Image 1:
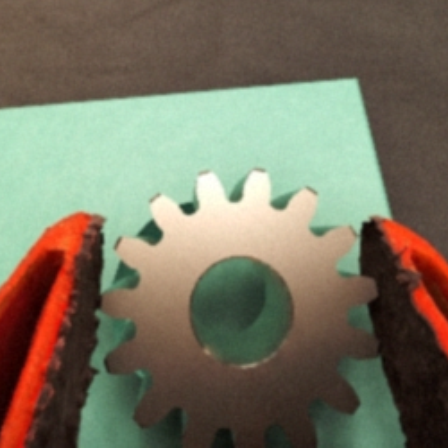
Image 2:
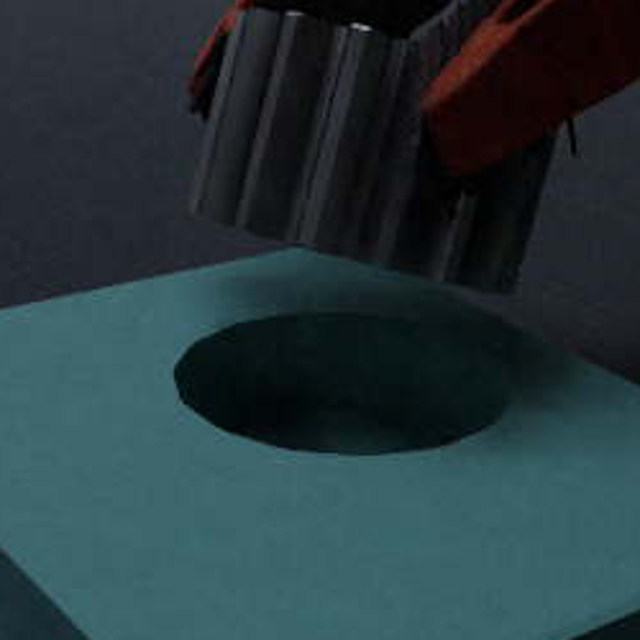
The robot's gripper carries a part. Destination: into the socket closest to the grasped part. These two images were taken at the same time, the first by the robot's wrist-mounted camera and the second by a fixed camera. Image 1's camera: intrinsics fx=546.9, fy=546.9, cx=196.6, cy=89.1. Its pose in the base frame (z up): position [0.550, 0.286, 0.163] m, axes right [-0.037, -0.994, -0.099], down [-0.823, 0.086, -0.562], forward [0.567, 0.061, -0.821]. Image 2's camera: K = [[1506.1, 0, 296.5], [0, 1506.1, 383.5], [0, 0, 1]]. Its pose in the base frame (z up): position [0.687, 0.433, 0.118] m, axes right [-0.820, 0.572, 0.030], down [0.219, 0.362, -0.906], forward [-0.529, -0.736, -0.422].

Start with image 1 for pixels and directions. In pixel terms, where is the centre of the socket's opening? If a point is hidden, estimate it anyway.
(207, 292)

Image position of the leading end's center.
(227, 291)

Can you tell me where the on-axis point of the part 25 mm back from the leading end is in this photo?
(241, 309)

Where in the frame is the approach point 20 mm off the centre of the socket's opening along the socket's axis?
(198, 264)

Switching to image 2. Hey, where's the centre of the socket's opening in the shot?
(343, 376)

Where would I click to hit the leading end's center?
(349, 253)

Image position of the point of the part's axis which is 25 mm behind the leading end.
(400, 58)

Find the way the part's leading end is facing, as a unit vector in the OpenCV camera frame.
[-0.25, 0.96, 0.13]

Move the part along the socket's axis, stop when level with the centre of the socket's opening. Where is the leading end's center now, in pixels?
(344, 356)

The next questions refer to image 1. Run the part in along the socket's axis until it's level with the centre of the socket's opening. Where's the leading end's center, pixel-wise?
(230, 308)

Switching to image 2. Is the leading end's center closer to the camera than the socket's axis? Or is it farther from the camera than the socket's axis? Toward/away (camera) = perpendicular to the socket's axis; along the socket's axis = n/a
farther

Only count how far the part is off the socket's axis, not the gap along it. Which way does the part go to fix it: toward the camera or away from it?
Toward the camera, 6.2 mm.

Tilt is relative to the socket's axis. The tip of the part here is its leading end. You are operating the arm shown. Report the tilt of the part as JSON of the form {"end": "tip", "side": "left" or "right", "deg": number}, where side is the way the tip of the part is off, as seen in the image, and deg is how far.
{"end": "tip", "side": "left", "deg": 12}

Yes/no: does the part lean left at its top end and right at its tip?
no

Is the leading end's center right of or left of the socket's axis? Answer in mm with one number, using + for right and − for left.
0.0

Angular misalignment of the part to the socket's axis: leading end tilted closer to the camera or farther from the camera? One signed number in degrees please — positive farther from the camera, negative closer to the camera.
-18

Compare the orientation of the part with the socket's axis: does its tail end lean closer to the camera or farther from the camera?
farther
